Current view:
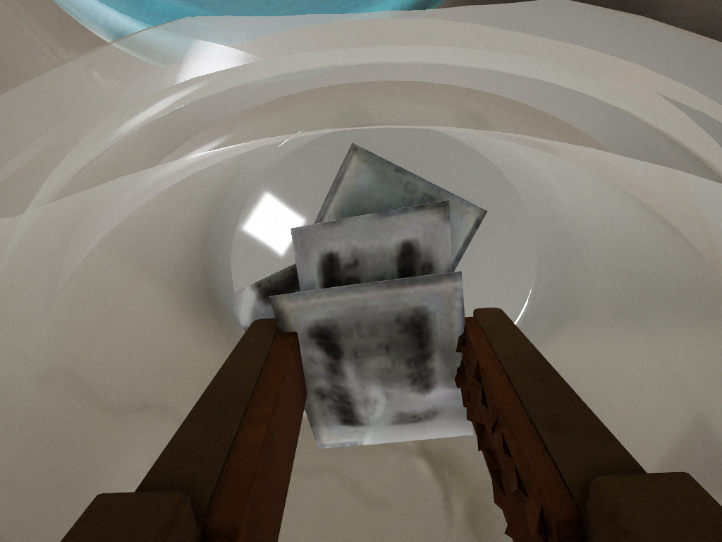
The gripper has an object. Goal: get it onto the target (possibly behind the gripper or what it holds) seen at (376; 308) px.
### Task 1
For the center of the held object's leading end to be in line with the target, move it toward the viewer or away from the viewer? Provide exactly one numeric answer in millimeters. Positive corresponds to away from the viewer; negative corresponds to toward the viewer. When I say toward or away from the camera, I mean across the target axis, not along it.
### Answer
-7
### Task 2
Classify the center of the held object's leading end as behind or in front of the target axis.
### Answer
behind
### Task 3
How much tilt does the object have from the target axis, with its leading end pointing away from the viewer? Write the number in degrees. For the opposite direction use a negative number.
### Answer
-8
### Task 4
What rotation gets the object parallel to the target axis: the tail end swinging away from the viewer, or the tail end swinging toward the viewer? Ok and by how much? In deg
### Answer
toward, 8°
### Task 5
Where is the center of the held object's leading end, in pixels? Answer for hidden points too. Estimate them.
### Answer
(379,363)
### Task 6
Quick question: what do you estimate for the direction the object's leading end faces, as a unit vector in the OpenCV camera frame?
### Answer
[0.01, -0.44, 0.90]
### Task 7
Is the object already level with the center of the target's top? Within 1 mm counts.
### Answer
no
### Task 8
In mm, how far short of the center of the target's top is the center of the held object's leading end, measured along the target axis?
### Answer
7 mm
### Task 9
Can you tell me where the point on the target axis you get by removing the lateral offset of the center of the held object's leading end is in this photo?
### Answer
(376,326)
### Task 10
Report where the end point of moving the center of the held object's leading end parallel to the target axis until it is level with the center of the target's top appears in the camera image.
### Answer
(379,343)
